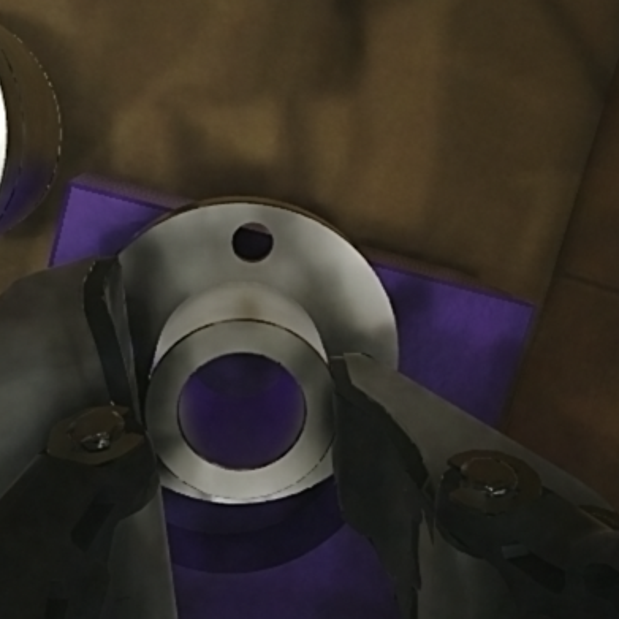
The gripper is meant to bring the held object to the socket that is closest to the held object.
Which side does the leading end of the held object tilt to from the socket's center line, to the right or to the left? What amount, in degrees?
Right, 6.9°

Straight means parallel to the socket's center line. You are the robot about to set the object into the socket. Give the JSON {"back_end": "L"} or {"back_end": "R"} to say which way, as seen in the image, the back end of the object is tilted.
{"back_end": "L"}

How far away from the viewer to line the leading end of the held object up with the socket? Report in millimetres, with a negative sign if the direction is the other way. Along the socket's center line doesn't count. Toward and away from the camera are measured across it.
21.5

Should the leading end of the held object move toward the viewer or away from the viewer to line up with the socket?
Away

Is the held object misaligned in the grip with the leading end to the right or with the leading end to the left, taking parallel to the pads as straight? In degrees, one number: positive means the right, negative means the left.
-0.7

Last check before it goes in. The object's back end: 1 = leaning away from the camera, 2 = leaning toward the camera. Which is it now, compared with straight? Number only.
1

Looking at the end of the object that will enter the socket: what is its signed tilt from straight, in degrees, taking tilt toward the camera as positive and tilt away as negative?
2.1°

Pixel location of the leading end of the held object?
(239, 348)

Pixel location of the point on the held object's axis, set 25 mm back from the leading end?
(241, 409)

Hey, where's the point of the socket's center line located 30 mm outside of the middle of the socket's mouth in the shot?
(263, 512)

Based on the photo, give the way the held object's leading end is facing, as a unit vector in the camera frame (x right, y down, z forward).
[-0.03, -0.25, 0.97]

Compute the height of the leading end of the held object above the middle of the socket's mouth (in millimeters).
11.9 mm

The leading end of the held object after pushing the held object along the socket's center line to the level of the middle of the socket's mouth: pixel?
(231, 331)

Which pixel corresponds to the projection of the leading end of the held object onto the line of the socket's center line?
(248, 463)
